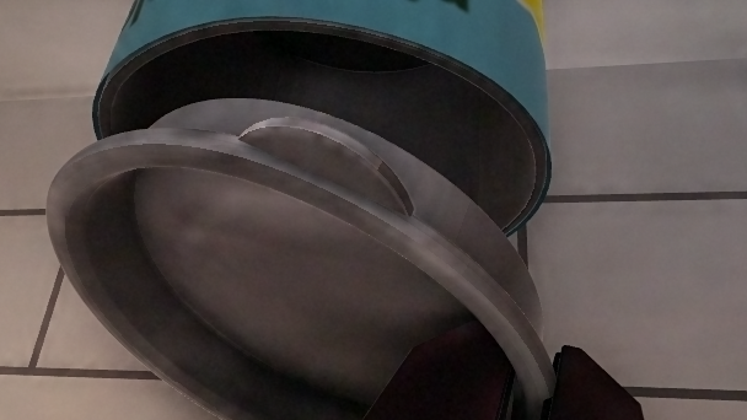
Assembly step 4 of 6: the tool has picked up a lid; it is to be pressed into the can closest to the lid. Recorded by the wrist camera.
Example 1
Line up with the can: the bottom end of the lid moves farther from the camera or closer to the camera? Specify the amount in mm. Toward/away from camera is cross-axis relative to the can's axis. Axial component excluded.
Closer, 0.1 mm

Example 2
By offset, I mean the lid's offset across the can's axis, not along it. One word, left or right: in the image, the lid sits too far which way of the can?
right

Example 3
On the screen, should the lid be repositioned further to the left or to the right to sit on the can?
It should be repositioned further to the left.

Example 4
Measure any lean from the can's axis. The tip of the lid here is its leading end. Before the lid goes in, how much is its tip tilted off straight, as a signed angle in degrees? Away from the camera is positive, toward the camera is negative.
+12°

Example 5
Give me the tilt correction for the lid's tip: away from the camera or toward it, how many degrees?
Toward the camera, 12°

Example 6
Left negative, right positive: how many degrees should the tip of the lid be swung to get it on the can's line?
-18°

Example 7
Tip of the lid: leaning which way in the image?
Right
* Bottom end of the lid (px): [322, 282]
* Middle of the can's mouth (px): [324, 182]
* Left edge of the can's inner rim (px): [110, 151]
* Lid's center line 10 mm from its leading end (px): [289, 342]
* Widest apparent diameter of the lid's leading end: 451 px
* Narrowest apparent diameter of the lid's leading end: 248 px
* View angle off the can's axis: 60°
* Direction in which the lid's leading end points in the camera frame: [0.35, -0.69, 0.63]
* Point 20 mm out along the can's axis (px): [304, 312]
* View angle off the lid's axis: 58°
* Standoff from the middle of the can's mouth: 15.5 mm
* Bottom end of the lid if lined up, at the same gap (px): [309, 280]
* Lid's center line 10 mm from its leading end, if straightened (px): [312, 355]
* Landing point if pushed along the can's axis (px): [335, 184]
